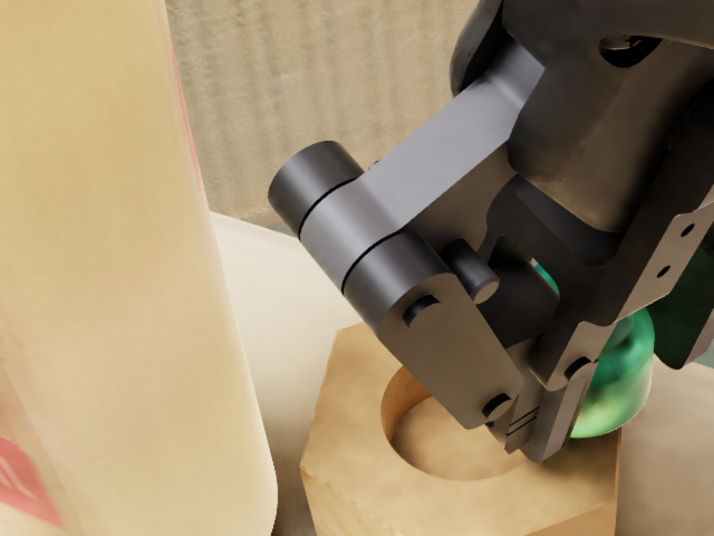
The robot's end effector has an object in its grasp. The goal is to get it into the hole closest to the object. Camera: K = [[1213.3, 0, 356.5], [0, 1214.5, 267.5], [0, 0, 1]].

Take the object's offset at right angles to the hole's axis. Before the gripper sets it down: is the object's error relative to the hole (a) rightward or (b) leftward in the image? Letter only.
a
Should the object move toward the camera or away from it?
toward
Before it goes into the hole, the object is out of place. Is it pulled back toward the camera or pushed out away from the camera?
Pushed out
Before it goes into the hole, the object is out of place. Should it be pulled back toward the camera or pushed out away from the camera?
Pulled back
